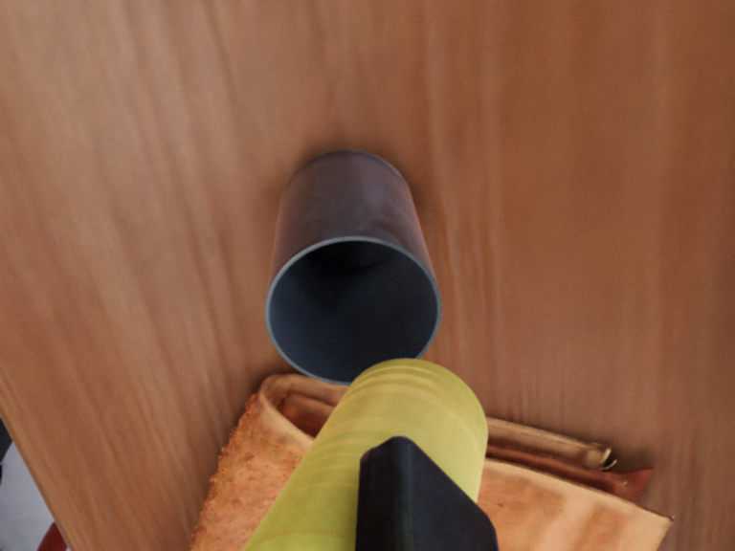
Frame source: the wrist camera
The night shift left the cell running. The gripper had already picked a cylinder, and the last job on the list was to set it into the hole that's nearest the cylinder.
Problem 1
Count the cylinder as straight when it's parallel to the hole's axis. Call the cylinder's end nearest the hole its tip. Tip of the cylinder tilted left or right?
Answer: Right
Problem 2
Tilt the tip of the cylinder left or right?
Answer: Left
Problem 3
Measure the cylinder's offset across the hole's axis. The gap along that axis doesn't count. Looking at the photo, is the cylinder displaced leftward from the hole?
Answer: No
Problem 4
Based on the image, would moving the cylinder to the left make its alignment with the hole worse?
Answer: No
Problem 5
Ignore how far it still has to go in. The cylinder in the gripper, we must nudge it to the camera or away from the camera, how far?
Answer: To the camera, 1 mm.
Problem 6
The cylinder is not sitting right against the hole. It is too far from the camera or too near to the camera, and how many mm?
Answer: Too far from the camera, by 1 mm.
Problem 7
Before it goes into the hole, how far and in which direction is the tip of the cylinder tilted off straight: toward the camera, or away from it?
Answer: 16° away from the camera
